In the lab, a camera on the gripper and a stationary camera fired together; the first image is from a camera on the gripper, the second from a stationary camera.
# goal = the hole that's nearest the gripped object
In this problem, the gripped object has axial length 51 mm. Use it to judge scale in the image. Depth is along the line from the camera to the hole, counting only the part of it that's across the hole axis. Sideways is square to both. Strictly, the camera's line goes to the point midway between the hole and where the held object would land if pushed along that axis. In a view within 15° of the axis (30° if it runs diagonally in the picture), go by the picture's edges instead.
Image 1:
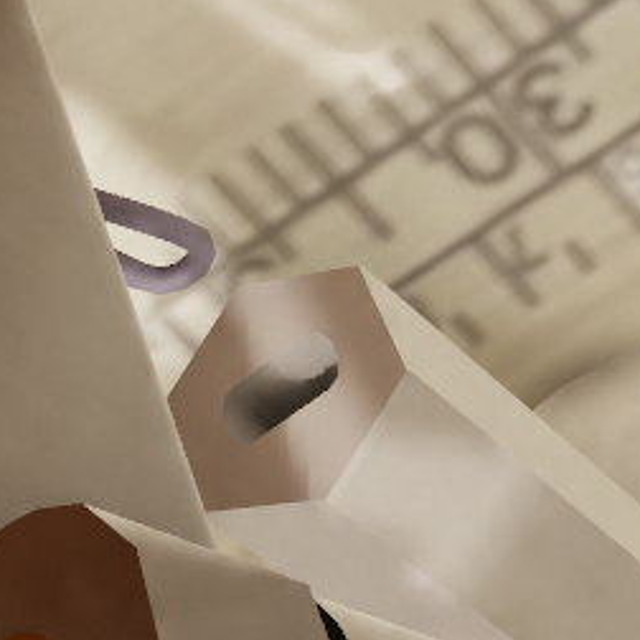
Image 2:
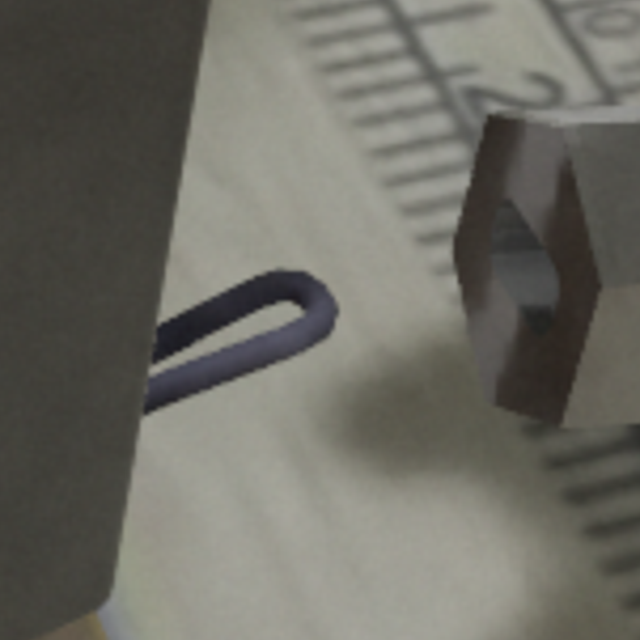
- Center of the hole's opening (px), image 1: [280, 388]
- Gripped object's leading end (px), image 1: [206, 271]
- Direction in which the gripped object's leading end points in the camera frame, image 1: [0.85, 0.35, 0.40]
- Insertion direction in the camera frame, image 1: [0.61, 0.49, 0.63]
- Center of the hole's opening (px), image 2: [523, 267]
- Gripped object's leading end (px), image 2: [328, 290]
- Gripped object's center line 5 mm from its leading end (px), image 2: [238, 331]
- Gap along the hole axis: 8.5 mm
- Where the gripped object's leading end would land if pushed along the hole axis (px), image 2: [498, 280]
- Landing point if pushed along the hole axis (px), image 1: [295, 342]
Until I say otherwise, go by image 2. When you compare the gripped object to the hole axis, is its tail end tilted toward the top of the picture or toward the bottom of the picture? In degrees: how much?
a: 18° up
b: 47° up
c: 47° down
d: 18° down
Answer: d
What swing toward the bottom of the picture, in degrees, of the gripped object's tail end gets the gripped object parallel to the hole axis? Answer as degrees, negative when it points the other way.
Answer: -18
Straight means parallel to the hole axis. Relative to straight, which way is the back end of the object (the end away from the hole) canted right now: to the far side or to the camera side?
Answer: Camera side
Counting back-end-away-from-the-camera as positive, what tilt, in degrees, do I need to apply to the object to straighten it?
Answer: 11 degrees
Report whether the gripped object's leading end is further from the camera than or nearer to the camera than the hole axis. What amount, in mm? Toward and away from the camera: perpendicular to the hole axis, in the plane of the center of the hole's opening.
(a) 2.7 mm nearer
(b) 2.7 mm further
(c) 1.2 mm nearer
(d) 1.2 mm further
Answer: b
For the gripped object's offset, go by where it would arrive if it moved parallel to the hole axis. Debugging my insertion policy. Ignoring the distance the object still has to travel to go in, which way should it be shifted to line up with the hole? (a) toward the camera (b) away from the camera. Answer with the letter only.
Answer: a
